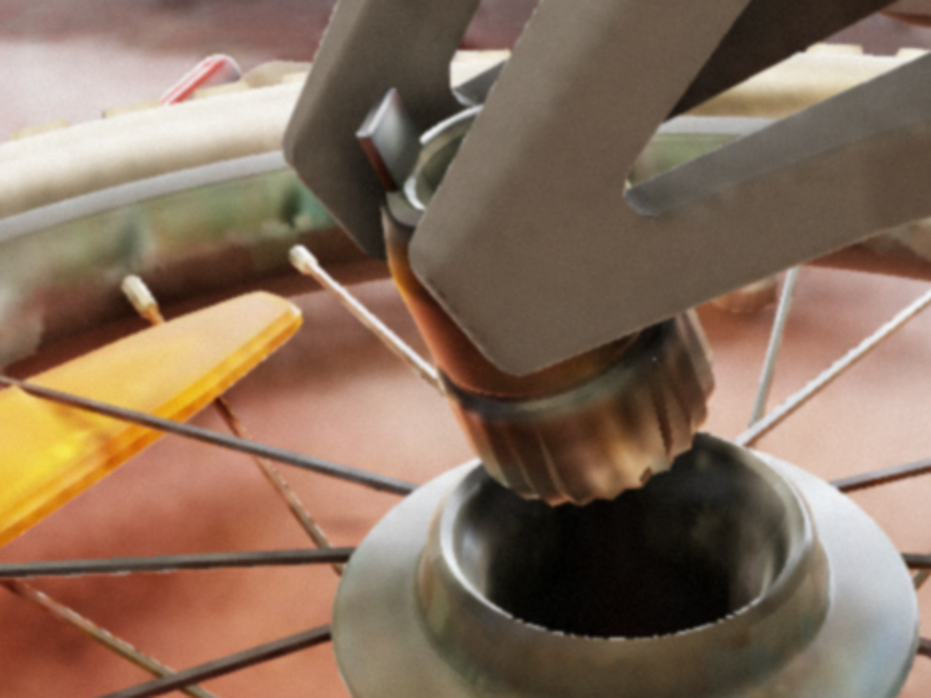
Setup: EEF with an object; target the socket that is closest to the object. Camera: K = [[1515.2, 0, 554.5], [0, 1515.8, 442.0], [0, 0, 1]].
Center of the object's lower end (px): (601, 418)
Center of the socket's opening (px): (621, 520)
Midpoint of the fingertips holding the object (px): (387, 261)
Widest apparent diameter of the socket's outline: 346 px
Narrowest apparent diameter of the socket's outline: 208 px
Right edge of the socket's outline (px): (795, 517)
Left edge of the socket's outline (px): (448, 524)
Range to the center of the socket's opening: 15.0 cm
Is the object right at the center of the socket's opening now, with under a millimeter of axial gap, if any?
No
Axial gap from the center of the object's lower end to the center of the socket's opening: 13 mm
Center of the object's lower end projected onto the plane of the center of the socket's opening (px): (603, 526)
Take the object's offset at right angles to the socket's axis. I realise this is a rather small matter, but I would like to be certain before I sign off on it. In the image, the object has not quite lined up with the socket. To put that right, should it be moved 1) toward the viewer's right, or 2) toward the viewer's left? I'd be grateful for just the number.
1
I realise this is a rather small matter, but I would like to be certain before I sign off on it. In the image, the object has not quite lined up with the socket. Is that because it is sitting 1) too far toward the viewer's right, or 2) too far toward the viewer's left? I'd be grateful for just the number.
2
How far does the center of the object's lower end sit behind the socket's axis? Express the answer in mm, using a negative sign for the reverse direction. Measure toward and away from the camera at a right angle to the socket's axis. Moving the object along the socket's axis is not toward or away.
-1
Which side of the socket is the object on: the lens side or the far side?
the lens side
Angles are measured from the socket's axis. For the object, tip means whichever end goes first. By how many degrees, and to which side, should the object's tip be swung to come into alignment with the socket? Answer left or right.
18 degrees, left
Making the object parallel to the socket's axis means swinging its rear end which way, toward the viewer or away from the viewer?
Away
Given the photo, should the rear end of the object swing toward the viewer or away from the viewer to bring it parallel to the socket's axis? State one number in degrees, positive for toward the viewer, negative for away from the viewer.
-13
